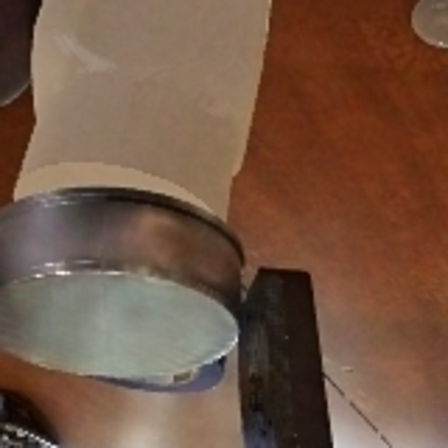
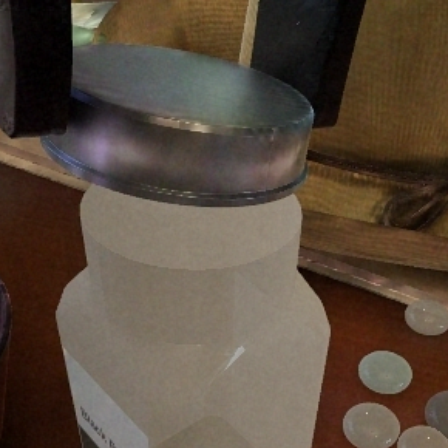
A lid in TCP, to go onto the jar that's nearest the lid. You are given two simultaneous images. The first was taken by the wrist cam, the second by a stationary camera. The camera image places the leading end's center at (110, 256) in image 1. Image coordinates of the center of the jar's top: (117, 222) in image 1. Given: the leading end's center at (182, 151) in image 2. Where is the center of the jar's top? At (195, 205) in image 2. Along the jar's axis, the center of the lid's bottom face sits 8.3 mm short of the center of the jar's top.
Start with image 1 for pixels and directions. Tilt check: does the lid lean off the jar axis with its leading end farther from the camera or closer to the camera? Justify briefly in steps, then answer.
Leading end at (110, 256)
10 mm back along its center line: (106, 316)
If it were straight, that would be at (96, 316)
The difference has a component of 0.9 px closer to the camera
At about 2.35 px/mm, that's 0.9 / 2.35 = 0.4 mm
Its rear end leans asin(0.4 / 10) = 2° that way, so its leading end points farther from the camera
Final answer: farther

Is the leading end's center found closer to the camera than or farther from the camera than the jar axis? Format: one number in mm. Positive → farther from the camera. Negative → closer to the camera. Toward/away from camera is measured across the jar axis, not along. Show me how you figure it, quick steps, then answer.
Image 1: leading end at (110, 256), jar at (117, 222)
Image 2: leading end at (182, 151), jar at (195, 205)
Let g be the gap along the axis, d the offset away from image 1's camera, and s the offset to the right in image 1
s ≈ 0.2 mm
In image 1 it looks 5.4 mm out along the axis: 0.9 g + 0.44 d = 5.4
In image 2 it looks 9.3 mm out along the axis: 0.86 g - 0.46 d + 0.24 s = 9.3
Solving: g = 8.3 mm, d = -4.6 mm
Final answer: -4.6

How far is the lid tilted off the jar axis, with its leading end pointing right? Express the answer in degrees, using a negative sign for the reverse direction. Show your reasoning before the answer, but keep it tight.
Leading end at (110, 256)
10 mm back along its center line: (106, 316)
If it were straight, that would be at (96, 316)
The difference has a component of 9.5 px right
At about 6.47 px/mm, that's 9.5 / 6.47 = 1.5 mm
Its rear end leans asin(1.5 / 10) = 9° that way, so its leading end points left
Final answer: -9

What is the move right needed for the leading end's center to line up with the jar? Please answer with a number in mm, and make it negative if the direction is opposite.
-0.2

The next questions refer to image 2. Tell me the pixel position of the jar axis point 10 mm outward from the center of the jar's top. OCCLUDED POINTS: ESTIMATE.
(193, 154)

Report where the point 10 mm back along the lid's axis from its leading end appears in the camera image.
(186, 93)

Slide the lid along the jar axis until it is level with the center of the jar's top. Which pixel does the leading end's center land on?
(184, 193)

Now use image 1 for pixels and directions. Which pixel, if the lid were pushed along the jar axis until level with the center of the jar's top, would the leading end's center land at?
(121, 210)

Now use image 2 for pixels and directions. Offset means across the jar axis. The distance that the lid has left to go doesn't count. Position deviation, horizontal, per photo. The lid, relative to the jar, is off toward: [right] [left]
Left
